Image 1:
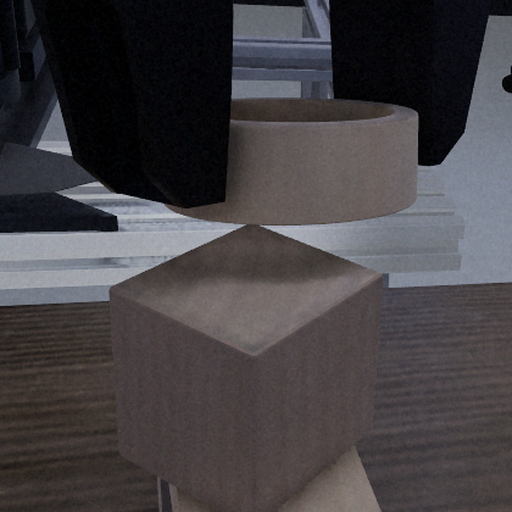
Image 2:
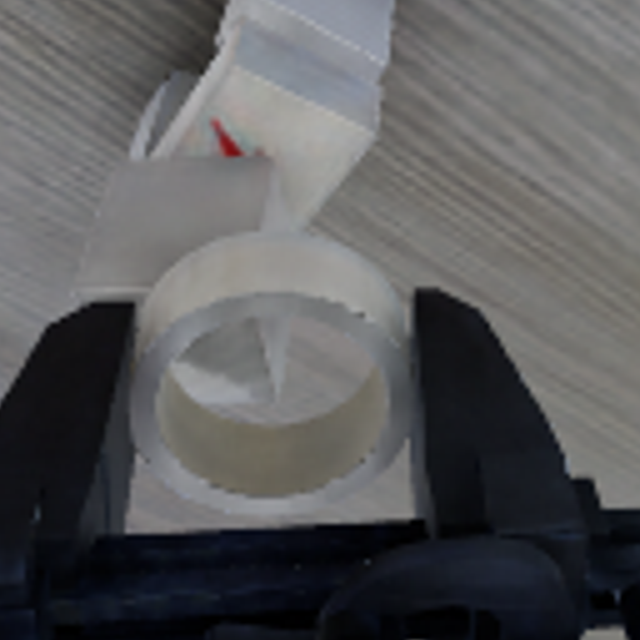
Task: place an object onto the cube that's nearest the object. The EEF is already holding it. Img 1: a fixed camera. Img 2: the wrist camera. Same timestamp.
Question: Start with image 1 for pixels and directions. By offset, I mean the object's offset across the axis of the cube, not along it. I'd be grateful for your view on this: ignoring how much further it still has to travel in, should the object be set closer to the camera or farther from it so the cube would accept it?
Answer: closer
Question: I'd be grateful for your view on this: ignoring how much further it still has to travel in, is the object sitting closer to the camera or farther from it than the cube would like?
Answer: farther
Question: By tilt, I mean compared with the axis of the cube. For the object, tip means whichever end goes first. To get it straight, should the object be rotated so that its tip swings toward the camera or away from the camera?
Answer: Away from the camera
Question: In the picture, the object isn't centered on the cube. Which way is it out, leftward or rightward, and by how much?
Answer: Rightward, 6.4 mm
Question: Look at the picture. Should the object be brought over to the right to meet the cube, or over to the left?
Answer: left
